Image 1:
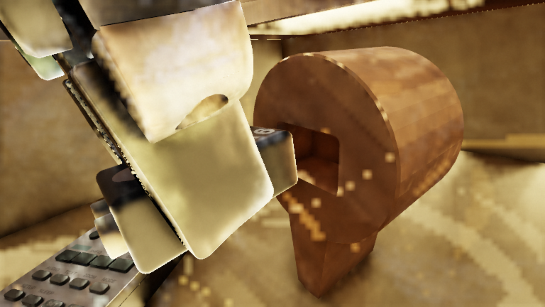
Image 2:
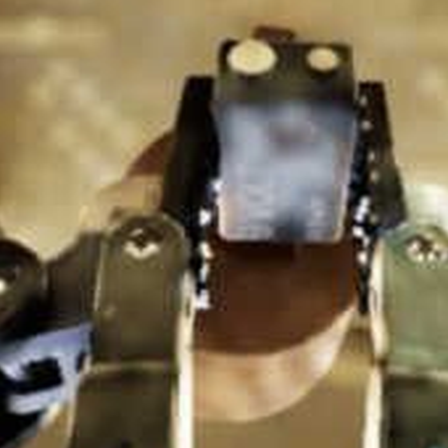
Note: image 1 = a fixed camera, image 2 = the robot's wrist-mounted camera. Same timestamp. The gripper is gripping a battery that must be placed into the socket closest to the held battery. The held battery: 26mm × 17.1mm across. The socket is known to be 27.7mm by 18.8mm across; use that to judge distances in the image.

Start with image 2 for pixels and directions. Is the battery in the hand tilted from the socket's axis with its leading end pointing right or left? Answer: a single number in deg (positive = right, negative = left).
5

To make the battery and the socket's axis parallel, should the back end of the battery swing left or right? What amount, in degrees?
5° right

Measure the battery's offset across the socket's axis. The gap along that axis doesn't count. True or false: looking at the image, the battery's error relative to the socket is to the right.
True

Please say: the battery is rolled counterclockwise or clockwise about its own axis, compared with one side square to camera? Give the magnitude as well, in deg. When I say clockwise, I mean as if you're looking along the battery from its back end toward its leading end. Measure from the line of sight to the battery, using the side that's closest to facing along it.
1° counterclockwise

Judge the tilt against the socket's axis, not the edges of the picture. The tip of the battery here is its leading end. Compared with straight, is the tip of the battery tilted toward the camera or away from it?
The tip is tilted 2° toward the camera.

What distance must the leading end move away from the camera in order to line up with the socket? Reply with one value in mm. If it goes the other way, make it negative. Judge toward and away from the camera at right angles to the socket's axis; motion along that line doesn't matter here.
1.8

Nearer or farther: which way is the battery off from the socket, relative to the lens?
Nearer

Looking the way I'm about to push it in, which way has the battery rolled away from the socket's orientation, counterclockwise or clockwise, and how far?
Counterclockwise, 5°.

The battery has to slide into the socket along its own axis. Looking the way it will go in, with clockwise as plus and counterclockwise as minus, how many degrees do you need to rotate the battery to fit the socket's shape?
+5°
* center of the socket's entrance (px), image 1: (304, 155)
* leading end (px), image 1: (268, 150)
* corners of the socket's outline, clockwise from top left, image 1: (275, 120), (339, 136), (337, 196), (279, 167)
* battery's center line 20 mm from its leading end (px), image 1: (215, 174)
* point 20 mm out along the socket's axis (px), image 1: (252, 175)
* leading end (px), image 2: (280, 208)
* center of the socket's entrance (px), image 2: (245, 215)
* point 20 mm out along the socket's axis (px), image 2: (251, 166)
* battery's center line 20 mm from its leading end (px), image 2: (283, 153)
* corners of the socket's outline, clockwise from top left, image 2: (194, 171), (307, 189), (300, 263), (177, 244)
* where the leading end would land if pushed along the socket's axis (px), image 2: (277, 228)
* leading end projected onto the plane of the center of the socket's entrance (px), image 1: (288, 144)

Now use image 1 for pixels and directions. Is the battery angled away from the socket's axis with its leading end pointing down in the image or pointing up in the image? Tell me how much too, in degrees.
4° up

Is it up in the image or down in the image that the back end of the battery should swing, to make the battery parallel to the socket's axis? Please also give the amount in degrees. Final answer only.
4° up
